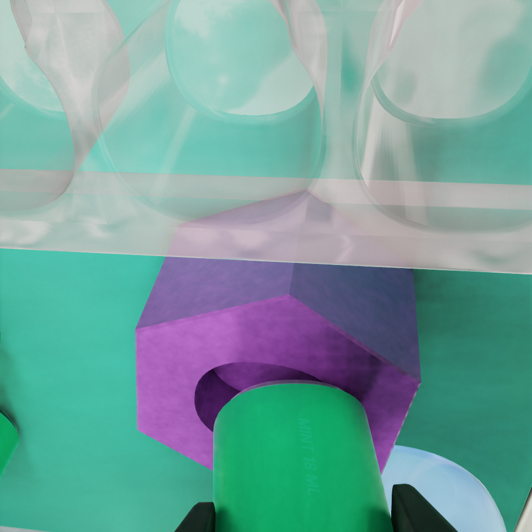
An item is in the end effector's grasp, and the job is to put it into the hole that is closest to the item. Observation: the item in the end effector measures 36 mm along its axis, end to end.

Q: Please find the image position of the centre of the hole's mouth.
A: x=266, y=409

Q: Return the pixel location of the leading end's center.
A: x=288, y=413

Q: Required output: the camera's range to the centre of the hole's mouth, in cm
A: 13.8 cm

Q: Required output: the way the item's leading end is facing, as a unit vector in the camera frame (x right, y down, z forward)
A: [-0.06, -0.62, 0.78]

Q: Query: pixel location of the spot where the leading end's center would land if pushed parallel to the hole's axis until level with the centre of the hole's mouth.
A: x=289, y=400

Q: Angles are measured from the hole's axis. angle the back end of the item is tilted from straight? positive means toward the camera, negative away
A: +2°

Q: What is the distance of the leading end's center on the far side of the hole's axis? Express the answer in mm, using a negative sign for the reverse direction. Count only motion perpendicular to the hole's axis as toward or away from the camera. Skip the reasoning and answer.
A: -4.4

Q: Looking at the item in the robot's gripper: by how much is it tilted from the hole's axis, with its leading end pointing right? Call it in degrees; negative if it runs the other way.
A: -11

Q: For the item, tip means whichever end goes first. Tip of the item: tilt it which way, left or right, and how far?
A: 11° to the right
